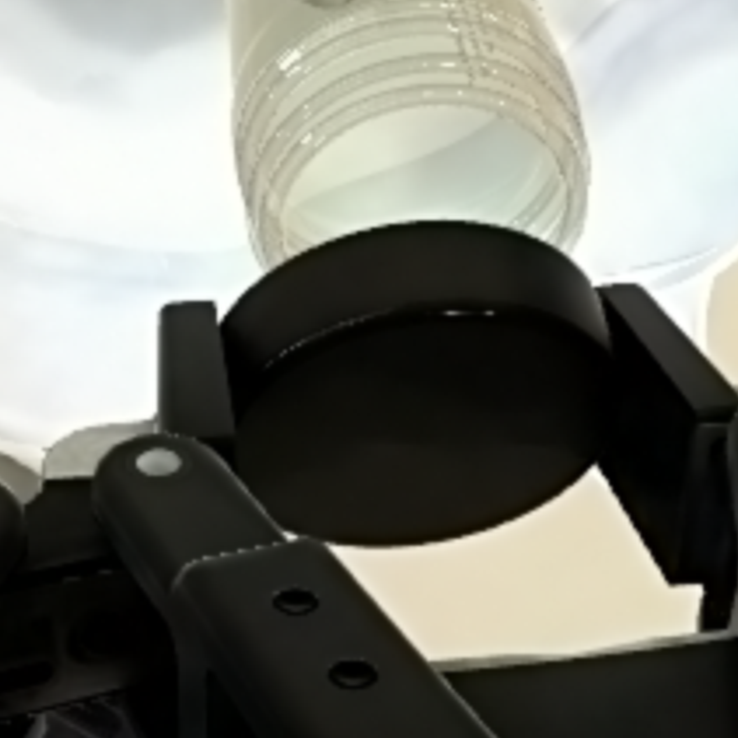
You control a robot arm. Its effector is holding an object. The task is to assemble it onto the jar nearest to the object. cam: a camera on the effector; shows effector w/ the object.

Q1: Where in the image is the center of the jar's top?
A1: [427, 227]

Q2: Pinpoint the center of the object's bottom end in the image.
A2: [407, 358]

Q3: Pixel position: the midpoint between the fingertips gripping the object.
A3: [400, 356]

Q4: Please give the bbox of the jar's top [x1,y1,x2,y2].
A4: [259, 89, 591, 345]

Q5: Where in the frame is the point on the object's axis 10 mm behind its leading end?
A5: [418, 424]

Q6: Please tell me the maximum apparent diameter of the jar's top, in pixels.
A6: 336 px

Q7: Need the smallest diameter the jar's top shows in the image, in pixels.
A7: 250 px

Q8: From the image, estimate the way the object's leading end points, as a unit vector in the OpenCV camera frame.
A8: [-0.02, -0.72, 0.69]

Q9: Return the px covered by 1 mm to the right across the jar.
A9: 7.9

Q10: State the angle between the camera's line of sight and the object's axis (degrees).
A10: 53°

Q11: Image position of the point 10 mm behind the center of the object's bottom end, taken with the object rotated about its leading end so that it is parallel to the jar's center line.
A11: [417, 419]

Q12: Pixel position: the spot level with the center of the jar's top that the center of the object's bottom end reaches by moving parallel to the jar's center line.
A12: [393, 284]

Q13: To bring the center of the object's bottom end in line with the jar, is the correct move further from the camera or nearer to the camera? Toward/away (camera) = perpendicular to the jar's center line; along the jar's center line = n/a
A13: Nearer

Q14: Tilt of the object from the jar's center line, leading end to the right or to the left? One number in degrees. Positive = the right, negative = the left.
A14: 0

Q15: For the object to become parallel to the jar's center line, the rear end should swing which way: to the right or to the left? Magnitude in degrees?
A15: 0°

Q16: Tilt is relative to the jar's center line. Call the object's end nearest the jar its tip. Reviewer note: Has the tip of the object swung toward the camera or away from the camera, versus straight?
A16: The tip has swung 5° toward the camera.
